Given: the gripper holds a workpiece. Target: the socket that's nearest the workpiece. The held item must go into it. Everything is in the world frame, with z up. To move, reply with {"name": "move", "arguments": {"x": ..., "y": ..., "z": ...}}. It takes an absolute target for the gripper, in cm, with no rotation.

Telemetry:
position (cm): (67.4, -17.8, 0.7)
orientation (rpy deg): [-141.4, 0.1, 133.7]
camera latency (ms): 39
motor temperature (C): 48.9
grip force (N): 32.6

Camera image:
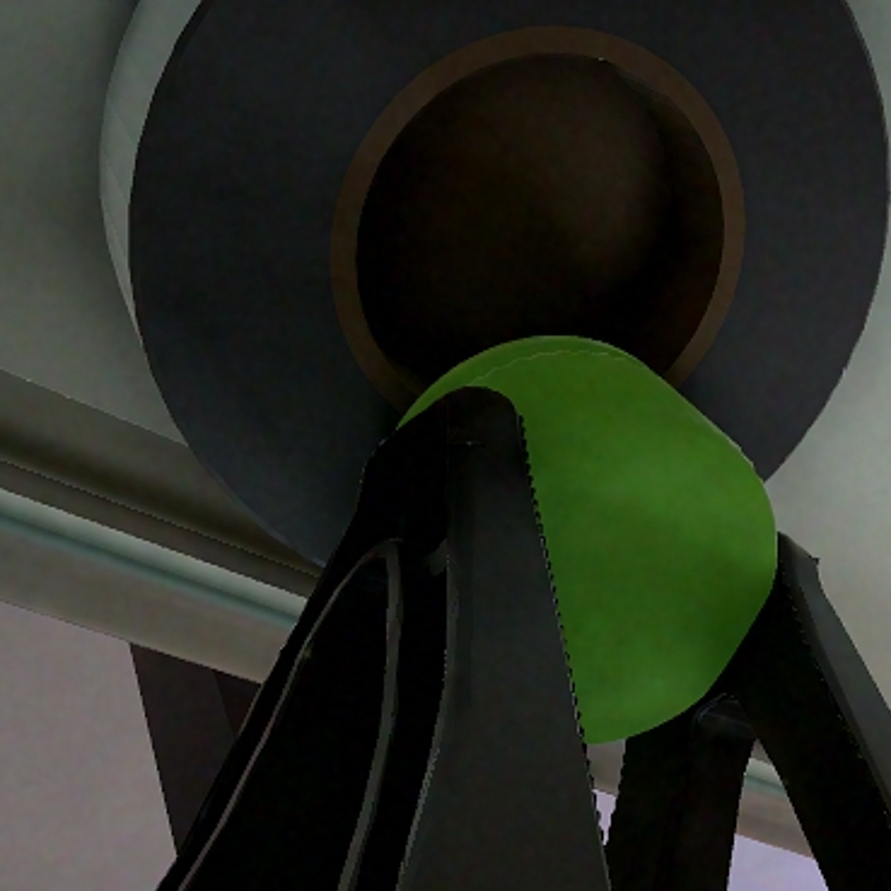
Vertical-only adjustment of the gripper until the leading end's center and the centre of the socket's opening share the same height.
{"name": "move", "arguments": {"x": 67.4, "y": -17.8, "z": 0.5}}

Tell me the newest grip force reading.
32.6 N

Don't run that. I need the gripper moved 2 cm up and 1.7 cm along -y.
{"name": "move", "arguments": {"x": 67.4, "y": -19.5, "z": 2.7}}
